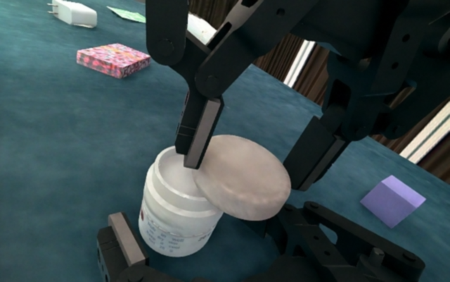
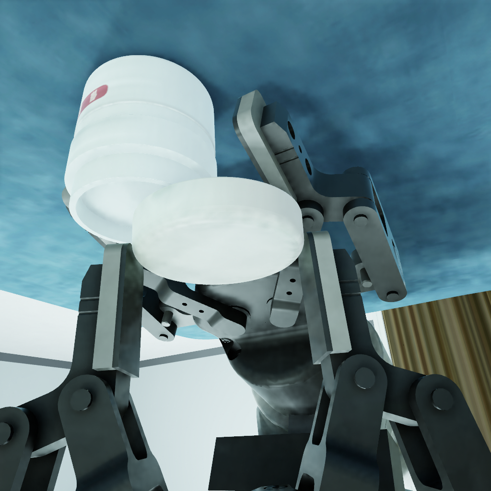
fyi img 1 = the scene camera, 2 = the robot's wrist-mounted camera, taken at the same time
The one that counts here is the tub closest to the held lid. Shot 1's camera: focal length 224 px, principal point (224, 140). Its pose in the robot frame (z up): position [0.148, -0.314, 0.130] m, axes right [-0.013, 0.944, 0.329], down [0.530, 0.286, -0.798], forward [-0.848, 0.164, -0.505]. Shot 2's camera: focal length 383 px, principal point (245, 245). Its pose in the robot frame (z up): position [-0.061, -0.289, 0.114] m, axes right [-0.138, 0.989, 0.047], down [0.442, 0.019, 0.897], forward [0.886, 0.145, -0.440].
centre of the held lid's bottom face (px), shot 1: (238, 178)
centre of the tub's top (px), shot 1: (195, 169)
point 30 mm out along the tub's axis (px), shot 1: (211, 123)
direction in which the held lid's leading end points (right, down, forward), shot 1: [-0.34, 0.79, 0.51]
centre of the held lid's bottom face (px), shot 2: (218, 224)
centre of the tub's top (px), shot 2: (142, 217)
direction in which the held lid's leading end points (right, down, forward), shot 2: [-0.06, -0.90, 0.42]
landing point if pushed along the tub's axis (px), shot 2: (218, 220)
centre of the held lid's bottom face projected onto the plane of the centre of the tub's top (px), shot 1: (237, 180)
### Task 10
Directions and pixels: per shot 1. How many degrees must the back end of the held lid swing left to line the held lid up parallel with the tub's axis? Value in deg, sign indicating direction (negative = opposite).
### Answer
1
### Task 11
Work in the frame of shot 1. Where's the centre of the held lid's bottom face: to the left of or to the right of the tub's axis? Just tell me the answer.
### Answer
right
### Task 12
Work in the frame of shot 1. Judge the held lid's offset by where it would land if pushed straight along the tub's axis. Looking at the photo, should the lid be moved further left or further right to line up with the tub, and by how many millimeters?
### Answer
Further left, 24.4 mm
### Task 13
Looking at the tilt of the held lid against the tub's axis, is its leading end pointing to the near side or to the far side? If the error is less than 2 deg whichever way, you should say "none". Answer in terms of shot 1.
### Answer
none
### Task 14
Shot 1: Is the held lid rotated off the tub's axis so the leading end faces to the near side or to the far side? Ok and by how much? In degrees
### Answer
far side, 1 deg
